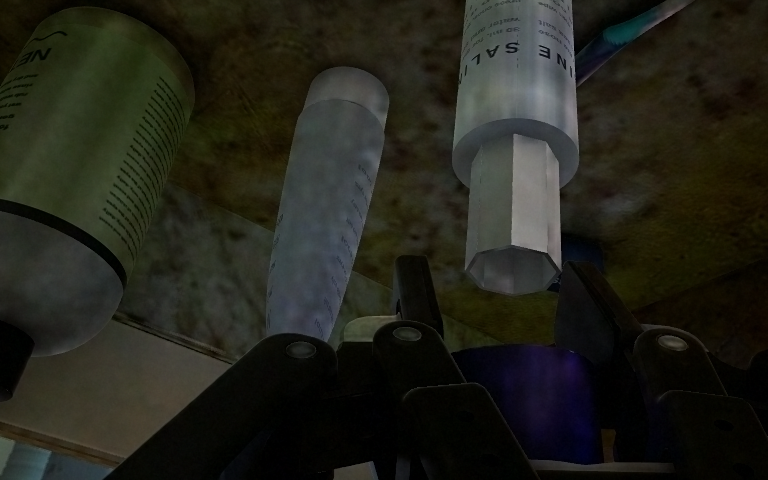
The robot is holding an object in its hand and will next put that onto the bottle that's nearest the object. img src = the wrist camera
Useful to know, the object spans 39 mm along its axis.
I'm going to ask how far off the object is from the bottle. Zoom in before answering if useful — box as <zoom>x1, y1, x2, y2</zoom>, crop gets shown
<zoom>370, 100, 750, 480</zoom>
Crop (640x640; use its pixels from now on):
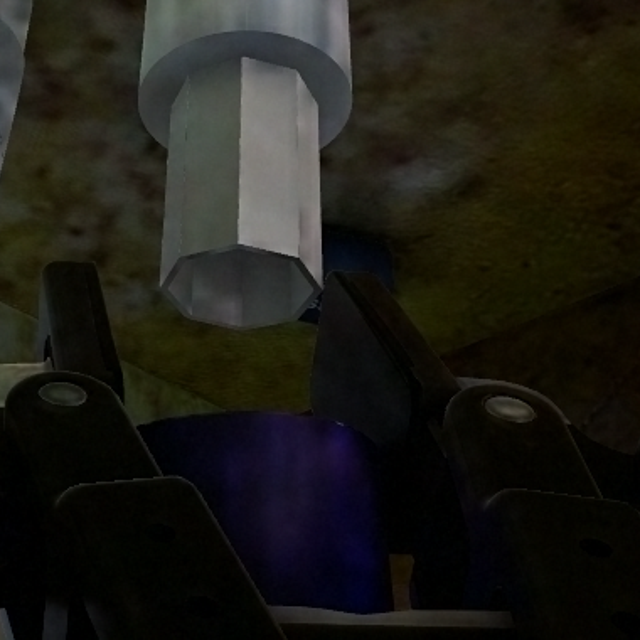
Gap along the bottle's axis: 32.9 mm
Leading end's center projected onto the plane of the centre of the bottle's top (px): (236, 242)
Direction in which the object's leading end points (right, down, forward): [0.02, -0.88, 0.47]
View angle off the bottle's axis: 57°
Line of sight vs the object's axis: 72°
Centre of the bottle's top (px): (240, 289)
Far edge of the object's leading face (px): (229, 497)

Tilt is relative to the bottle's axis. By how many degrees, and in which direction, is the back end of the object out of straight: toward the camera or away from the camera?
7°, away from the camera

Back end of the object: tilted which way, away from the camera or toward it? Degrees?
Away from the camera, 7°
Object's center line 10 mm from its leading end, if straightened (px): (230, 534)

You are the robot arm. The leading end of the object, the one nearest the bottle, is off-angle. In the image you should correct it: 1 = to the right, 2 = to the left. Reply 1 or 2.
1

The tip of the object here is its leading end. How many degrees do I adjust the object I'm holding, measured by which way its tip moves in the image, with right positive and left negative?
5°
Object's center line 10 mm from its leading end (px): (236, 537)

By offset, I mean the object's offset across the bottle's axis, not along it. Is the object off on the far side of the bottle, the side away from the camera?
No

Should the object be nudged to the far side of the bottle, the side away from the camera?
Yes

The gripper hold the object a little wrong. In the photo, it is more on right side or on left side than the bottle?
Left side

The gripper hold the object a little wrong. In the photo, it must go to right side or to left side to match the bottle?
Right side
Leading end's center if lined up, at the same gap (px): (236, 497)
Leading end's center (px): (231, 457)
